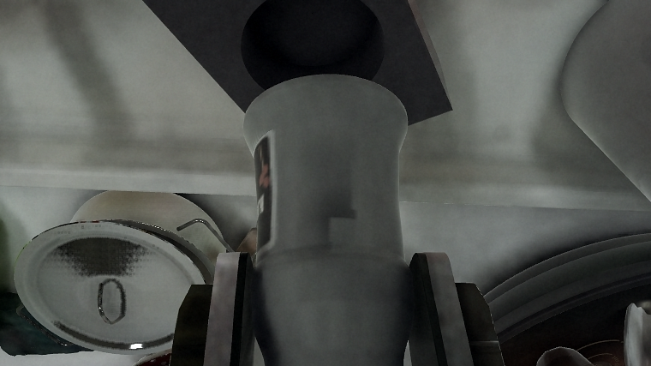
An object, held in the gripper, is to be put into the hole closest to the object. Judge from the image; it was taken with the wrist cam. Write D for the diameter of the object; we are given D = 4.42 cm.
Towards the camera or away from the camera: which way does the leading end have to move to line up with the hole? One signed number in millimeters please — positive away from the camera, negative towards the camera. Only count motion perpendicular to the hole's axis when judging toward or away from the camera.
2.3
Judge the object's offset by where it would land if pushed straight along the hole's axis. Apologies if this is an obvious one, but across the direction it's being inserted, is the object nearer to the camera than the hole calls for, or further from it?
nearer
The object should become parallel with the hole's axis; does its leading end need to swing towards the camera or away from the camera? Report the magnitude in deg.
10° away
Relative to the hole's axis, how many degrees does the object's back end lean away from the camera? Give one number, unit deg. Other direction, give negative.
10
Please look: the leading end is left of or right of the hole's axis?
Right
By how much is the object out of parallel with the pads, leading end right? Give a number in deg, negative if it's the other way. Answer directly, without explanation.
0
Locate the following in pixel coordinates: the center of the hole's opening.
(313, 52)
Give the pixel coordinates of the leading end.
(325, 125)
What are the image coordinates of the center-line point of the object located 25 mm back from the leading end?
(328, 209)
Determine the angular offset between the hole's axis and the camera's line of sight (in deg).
38
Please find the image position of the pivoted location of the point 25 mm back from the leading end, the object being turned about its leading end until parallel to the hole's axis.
(328, 200)
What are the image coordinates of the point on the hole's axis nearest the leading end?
(315, 131)
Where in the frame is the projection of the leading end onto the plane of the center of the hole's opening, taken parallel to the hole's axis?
(321, 46)
